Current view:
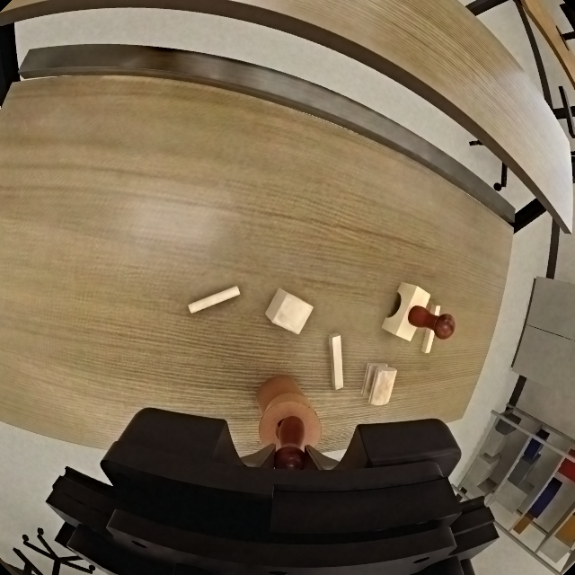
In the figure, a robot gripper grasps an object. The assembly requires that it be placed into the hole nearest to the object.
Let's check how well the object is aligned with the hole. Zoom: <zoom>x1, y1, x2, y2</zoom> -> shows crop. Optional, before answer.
<zoom>250, 370, 350, 470</zoom>
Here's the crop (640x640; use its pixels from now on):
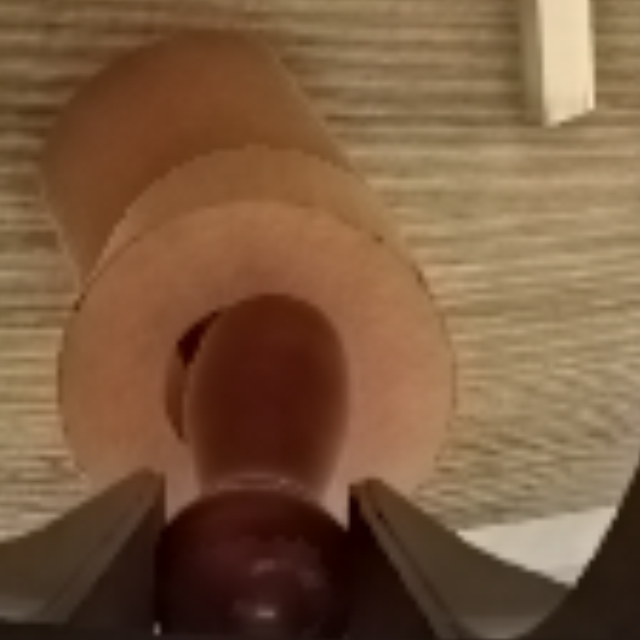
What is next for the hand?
Tilt the object's back end 6° toward the top of the picture, pivoting on its leading end. Move the object 0.002 m to the left and 0.004 m toward the bottom of the picture. Then push it straight in.
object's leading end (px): [272, 359]
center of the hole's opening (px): [256, 390]
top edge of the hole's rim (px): [256, 302]
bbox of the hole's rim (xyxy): [163, 302, 349, 476]
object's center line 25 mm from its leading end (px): [268, 433]
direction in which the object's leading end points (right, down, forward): [0.04, 0.17, 0.98]
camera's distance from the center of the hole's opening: 22.2 cm
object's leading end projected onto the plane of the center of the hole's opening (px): [272, 357]
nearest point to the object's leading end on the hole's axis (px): [256, 393]
